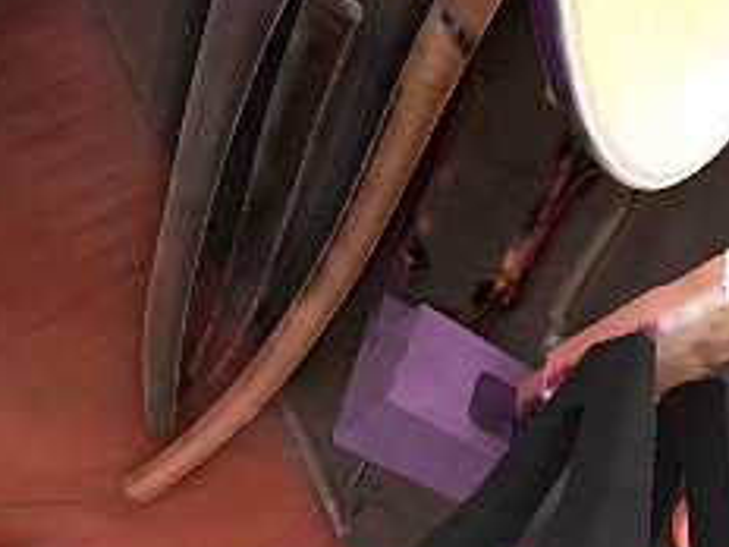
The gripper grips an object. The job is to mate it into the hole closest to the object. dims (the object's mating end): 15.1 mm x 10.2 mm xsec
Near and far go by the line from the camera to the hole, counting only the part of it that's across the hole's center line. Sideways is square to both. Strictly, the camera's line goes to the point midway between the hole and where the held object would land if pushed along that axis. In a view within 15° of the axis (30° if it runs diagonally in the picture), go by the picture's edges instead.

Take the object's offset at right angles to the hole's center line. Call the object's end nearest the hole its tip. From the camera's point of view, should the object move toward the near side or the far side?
Toward the near side.

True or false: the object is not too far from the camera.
False

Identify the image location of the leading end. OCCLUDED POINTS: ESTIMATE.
(537, 405)

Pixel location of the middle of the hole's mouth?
(508, 412)

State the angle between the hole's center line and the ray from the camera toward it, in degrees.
40°

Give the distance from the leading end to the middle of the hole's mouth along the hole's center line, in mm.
1.6 mm

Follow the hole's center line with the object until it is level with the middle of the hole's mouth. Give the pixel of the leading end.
(533, 407)

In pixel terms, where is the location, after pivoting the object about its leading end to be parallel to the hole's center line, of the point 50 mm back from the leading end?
(713, 308)
